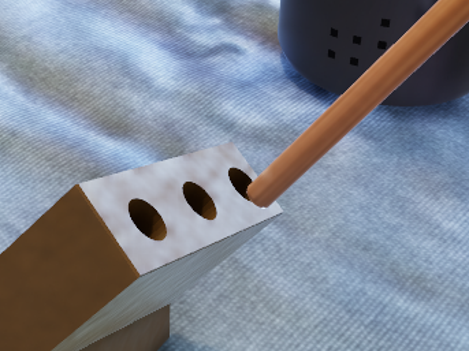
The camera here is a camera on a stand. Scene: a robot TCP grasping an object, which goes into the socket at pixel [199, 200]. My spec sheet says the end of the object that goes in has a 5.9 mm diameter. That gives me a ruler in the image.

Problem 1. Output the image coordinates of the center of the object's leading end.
[254, 200]
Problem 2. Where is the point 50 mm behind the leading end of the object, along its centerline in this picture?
[443, 21]
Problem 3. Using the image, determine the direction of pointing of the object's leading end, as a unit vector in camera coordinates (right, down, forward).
[-0.66, 0.69, 0.30]
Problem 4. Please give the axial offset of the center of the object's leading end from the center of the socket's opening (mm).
11.8 mm
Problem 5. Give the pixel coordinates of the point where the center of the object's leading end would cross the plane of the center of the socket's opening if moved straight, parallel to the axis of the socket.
[213, 234]
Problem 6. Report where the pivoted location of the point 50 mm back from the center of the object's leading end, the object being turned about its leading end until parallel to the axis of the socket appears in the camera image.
[451, 38]
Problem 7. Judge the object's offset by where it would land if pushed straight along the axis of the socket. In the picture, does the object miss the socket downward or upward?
It misses downward in the picture.
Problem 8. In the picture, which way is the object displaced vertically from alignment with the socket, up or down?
Down
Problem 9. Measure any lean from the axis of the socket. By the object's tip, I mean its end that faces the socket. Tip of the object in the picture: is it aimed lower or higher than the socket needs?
lower
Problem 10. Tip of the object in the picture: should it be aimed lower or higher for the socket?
higher
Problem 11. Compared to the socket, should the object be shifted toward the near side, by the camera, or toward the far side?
Toward the far side, 4.7 mm.
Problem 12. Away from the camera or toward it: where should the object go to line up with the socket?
Away from it
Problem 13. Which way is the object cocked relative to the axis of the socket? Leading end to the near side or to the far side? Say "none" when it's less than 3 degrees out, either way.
Near side
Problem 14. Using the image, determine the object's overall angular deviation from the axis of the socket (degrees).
8.7 degrees
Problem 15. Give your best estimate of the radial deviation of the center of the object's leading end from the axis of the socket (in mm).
8.4 mm
